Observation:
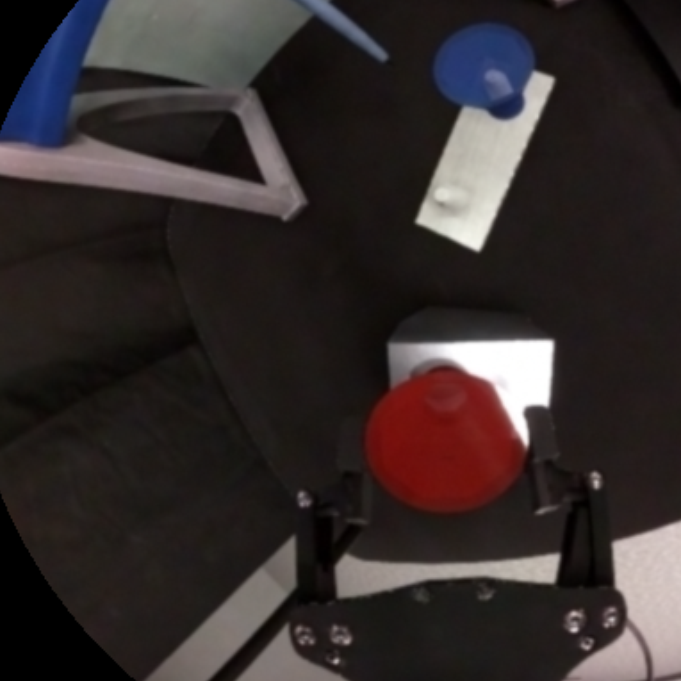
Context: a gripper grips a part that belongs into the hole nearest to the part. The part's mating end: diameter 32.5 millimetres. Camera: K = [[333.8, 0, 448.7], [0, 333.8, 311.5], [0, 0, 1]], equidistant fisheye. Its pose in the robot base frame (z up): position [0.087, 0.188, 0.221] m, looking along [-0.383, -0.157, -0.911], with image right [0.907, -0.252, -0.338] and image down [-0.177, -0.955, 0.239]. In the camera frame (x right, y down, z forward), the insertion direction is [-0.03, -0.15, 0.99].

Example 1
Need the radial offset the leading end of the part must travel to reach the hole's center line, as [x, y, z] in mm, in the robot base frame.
[-2.6, 0.6, 1.1]
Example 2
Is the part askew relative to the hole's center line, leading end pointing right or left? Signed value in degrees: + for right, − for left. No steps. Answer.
0
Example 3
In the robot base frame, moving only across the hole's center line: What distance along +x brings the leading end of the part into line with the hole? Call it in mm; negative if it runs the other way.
-2.6
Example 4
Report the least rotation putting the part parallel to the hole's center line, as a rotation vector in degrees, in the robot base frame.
[4, -1, -2]
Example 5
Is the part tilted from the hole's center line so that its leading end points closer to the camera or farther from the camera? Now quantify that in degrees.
5° farther
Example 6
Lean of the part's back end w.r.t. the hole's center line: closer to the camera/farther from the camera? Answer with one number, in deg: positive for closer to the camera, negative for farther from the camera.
5
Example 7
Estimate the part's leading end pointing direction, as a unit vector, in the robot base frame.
[-0.39, -0.08, -0.92]
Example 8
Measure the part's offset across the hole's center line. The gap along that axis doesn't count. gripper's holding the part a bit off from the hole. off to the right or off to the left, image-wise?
to the right
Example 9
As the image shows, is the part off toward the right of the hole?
Yes
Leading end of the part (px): [445, 391]
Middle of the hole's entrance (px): [439, 390]
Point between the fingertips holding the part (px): [446, 434]
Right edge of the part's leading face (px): [473, 390]
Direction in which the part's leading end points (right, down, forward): [-0.02, -0.07, 1.00]
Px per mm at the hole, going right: 2.1
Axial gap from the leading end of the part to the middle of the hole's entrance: 1.3 mm
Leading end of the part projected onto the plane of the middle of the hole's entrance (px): [445, 390]
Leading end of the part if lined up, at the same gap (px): [439, 391]
